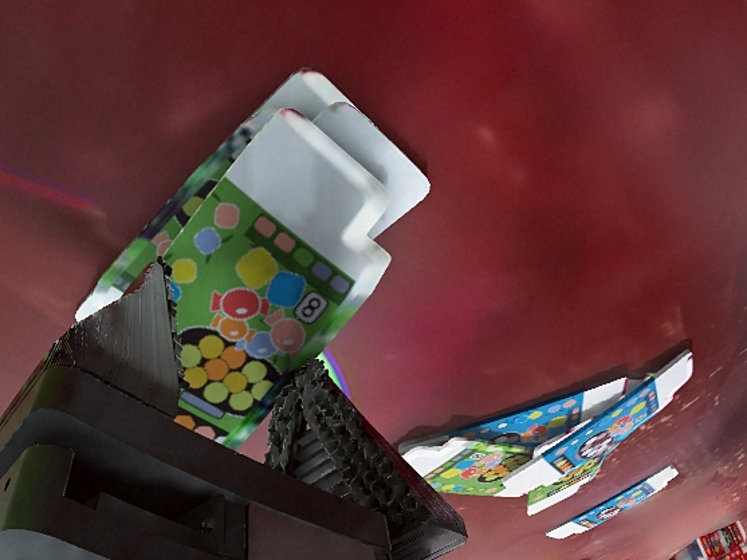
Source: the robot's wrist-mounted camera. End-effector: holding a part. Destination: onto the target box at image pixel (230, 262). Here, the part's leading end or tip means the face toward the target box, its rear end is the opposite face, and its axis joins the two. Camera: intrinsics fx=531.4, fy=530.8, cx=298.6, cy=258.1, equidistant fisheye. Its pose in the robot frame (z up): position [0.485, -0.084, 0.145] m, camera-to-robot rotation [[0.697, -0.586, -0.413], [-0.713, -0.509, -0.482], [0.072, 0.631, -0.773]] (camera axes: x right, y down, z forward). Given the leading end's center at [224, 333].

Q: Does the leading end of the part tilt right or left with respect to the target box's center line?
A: left

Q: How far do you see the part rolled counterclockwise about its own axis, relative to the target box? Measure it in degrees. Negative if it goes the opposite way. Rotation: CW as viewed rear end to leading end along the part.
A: 0
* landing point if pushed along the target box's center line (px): [226, 276]

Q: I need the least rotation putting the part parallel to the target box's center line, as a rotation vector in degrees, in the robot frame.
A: [5, -22, 0]

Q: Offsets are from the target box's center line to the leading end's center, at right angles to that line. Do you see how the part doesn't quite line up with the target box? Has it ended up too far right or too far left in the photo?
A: It's ended up too far left.

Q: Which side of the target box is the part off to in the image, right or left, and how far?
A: Left, 1.1 mm
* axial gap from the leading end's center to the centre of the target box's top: 27.3 mm

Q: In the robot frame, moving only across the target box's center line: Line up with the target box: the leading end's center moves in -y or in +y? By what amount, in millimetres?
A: +y, 3.0 mm

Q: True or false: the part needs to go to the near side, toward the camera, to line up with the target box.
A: True

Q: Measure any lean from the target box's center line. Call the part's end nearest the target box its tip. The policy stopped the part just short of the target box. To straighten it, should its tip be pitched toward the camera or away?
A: Its tip should be pitched toward the camera.

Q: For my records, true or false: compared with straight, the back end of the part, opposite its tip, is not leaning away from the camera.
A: True
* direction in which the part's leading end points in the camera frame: [-0.27, -0.32, 0.91]
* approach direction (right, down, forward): [-0.07, -0.63, 0.77]
